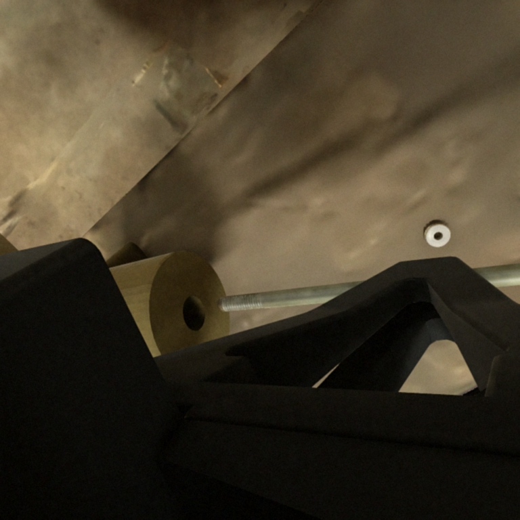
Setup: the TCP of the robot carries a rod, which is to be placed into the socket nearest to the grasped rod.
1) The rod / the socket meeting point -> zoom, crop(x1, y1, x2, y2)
crop(170, 250, 280, 360)
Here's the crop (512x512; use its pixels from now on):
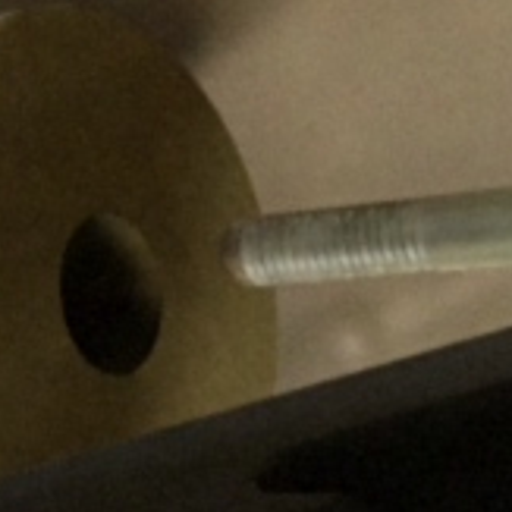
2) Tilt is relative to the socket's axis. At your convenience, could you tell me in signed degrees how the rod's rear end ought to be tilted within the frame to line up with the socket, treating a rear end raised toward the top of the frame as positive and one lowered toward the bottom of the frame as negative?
+3°
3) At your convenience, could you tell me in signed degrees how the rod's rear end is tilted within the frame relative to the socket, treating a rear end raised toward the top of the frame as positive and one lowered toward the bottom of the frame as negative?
-3°
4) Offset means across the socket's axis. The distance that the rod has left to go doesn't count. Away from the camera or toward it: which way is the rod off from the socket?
away
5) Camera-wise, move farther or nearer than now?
Nearer
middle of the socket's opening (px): (112, 294)
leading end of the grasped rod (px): (226, 254)
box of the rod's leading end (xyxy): [207, 221, 245, 286]
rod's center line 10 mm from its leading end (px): (356, 241)
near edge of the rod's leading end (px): (207, 257)
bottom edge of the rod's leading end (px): (229, 287)
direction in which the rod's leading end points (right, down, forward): [-0.86, 0.13, 0.49]
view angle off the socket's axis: 52°
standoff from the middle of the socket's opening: 4 mm
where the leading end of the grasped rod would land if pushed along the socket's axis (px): (178, 261)
